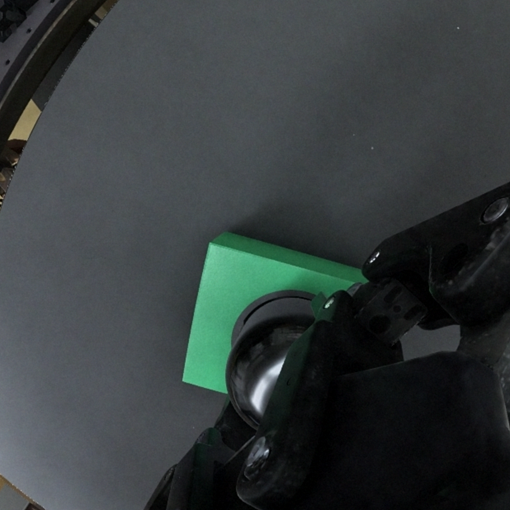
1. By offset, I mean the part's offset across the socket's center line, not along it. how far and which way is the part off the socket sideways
0.9 mm right

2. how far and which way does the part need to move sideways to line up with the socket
0.9 mm left

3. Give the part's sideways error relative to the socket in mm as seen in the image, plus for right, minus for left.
+0.9 mm

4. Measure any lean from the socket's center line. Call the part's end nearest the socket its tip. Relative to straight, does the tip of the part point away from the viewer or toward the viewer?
away

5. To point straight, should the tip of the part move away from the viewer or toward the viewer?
toward

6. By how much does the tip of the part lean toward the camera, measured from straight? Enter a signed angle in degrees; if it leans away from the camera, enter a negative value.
-10°
